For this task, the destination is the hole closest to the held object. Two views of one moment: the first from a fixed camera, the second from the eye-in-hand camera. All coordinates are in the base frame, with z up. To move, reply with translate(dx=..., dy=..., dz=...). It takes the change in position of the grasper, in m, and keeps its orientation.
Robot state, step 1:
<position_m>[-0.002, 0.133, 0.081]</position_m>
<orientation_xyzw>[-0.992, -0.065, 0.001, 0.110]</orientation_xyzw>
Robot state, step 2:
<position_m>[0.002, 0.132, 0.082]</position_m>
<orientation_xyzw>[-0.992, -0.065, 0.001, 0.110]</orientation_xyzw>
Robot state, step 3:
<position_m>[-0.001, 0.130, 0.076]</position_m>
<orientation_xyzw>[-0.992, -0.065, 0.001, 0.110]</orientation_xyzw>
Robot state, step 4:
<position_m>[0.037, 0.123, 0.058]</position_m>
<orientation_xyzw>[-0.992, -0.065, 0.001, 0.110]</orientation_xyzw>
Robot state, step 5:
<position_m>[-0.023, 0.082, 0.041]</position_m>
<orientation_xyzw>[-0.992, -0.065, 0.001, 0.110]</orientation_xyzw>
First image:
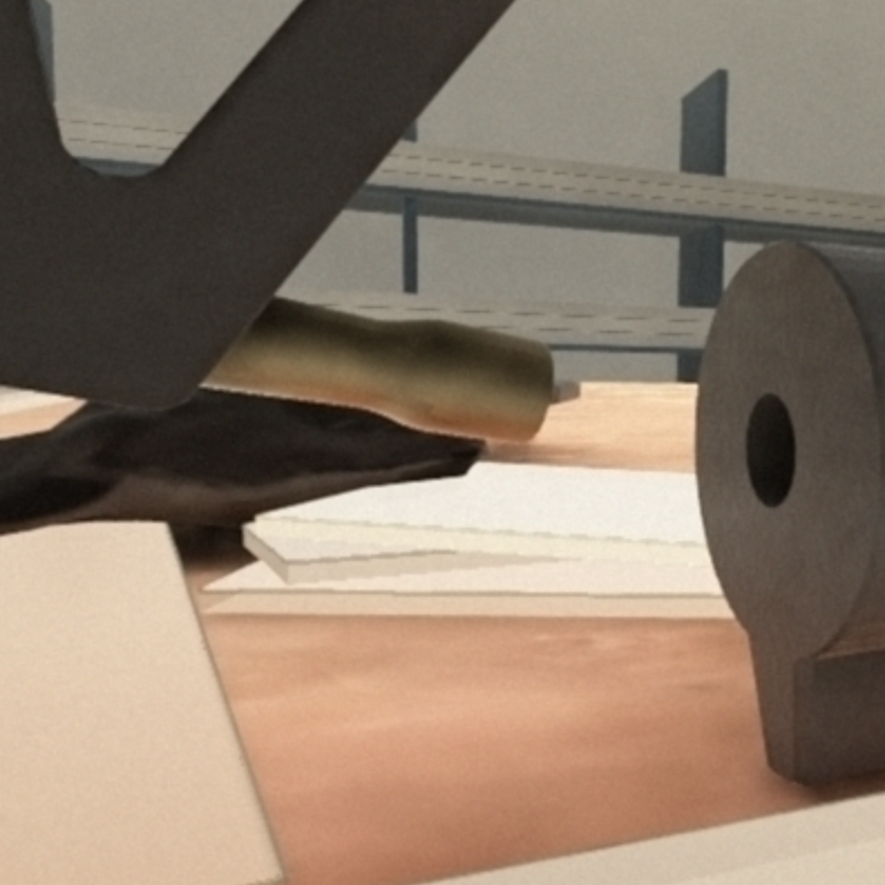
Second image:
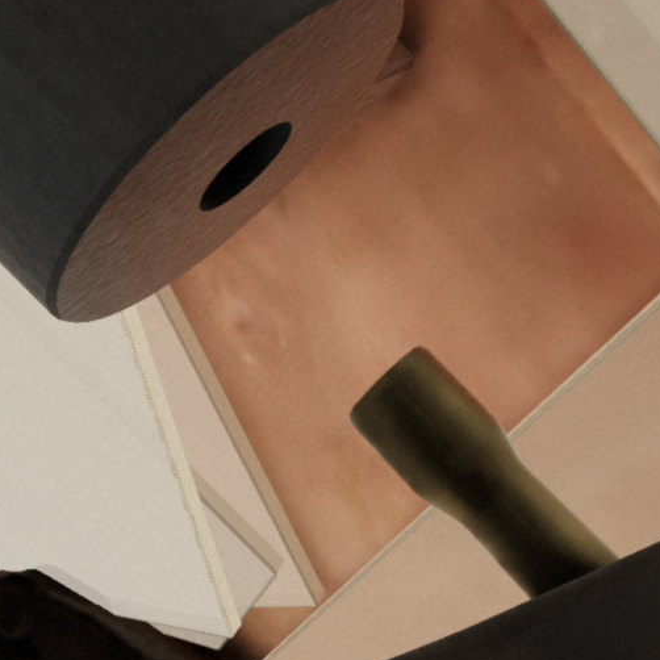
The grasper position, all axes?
[-0.023, 0.082, 0.041]

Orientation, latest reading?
[-0.992, -0.065, 0.001, 0.110]
